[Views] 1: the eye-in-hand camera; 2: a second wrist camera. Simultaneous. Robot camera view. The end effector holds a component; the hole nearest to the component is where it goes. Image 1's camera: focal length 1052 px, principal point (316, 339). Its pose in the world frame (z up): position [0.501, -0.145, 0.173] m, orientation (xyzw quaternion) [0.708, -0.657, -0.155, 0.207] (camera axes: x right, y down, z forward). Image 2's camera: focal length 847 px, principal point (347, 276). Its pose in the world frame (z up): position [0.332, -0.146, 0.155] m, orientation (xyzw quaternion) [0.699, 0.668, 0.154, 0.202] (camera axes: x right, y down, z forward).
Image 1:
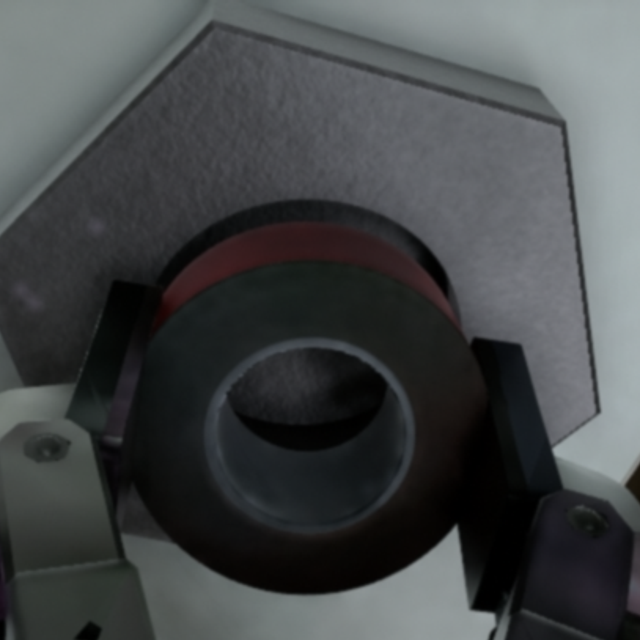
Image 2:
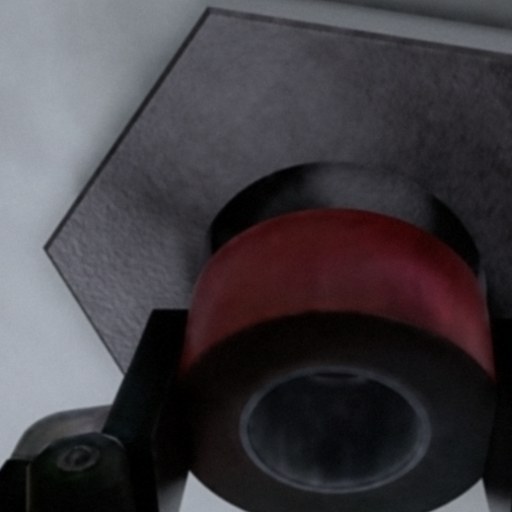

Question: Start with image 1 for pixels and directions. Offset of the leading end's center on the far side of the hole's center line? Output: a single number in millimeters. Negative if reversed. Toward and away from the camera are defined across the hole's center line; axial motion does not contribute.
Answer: -0.2

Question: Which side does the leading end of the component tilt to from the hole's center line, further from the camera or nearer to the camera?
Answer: further

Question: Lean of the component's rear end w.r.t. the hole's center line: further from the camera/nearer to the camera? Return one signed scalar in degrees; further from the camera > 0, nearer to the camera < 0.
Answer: -11

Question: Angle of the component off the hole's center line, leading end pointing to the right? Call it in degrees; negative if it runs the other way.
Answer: 0

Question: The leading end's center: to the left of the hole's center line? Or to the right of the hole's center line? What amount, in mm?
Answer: 0.4 mm left
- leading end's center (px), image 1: (304, 376)
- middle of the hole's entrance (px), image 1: (303, 345)
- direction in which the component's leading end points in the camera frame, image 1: [-0.04, -0.33, 0.94]
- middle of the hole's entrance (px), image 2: (340, 294)
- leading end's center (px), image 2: (339, 324)
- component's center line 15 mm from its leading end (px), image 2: (337, 387)
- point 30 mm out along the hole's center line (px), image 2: (328, 391)
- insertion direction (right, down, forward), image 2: [0.05, -0.49, 0.87]
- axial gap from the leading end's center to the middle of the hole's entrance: 10.3 mm
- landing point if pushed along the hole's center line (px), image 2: (342, 295)
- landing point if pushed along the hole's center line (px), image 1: (301, 344)
